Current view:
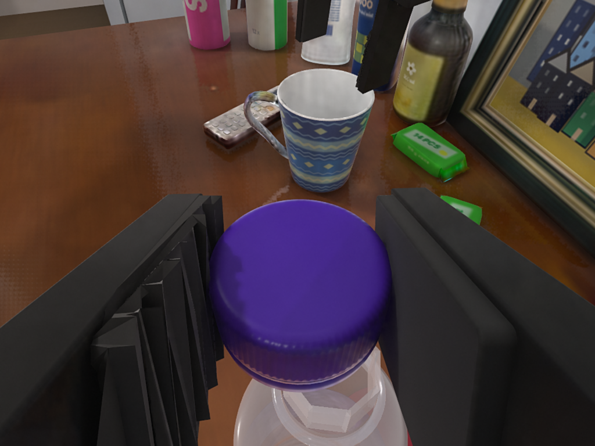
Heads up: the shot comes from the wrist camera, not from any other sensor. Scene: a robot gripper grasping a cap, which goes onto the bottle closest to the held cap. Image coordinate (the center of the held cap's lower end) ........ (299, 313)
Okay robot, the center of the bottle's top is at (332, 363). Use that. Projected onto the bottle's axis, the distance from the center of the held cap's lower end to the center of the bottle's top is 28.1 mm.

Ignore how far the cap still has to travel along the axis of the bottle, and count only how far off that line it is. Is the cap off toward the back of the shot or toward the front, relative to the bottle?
Toward the front
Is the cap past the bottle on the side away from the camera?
No
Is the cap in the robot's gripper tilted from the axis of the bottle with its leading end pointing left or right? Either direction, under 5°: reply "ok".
ok
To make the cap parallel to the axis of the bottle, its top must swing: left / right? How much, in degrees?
1° right
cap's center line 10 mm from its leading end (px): (299, 283)
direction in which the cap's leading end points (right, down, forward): [0.00, 0.67, 0.75]
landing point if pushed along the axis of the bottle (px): (297, 372)
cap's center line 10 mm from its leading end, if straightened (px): (300, 283)
